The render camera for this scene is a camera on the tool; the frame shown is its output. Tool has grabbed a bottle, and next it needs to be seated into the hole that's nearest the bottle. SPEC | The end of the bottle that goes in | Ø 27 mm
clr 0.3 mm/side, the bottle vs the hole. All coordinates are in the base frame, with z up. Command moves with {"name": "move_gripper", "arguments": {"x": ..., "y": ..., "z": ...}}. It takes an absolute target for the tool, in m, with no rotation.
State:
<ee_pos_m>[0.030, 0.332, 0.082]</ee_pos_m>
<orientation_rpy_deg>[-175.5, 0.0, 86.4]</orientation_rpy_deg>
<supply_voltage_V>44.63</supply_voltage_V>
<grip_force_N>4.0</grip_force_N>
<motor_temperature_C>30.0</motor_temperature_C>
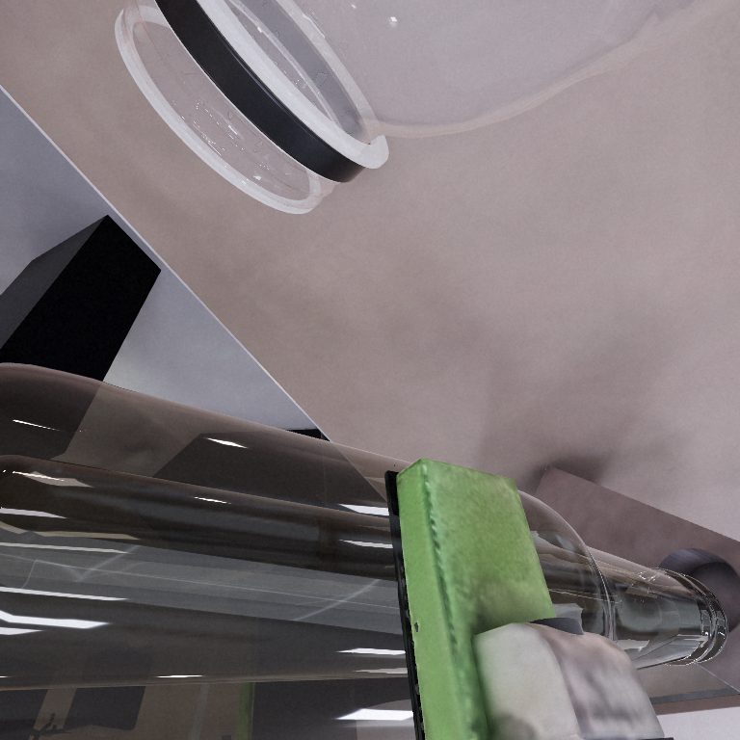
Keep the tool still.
{"name": "move_gripper", "arguments": {"x": 0.030, "y": 0.332, "z": 0.082}}
